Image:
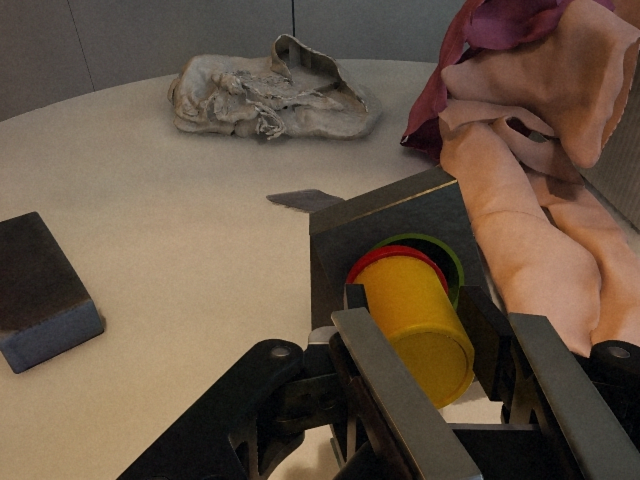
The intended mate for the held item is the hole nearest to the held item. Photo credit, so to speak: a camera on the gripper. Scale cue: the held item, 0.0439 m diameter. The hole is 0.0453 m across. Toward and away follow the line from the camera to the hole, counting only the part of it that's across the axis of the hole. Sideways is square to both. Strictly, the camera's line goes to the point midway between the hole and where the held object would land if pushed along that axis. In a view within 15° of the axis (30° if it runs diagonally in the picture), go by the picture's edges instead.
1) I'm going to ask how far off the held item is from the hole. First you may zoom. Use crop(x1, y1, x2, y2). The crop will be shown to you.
crop(270, 180, 490, 400)
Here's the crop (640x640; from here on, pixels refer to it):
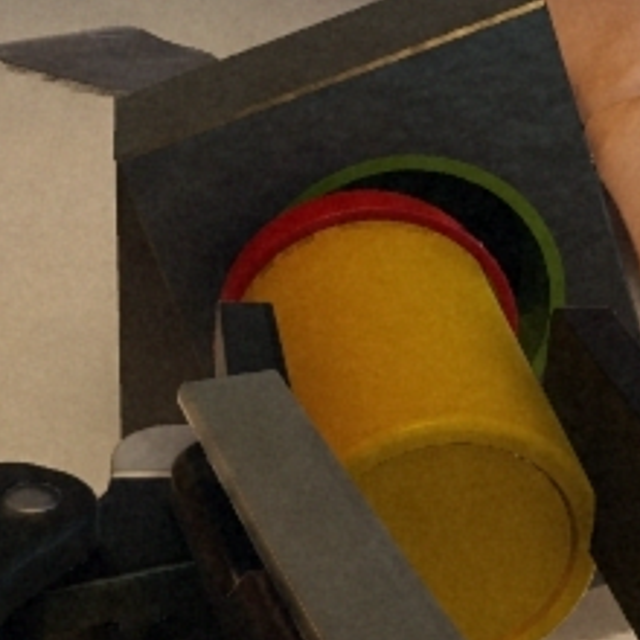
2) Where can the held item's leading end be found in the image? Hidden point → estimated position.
x=355, y=315
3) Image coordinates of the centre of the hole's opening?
x=401, y=310
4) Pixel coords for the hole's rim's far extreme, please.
x=453, y=430
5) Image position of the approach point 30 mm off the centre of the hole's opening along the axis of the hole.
x=447, y=406
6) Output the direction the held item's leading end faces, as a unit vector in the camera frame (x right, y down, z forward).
[-0.03, -0.38, 0.92]
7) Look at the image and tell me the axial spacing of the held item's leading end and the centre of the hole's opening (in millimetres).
1.9
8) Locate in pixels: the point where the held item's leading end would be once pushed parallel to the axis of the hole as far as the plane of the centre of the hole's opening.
x=353, y=310
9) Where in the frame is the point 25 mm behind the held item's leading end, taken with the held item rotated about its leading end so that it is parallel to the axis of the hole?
x=386, y=394
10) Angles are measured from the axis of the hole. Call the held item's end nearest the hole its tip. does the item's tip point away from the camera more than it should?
no
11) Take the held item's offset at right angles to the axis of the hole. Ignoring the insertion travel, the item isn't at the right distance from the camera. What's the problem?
It's too close to the camera.
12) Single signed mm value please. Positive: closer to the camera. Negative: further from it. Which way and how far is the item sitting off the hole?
3.1
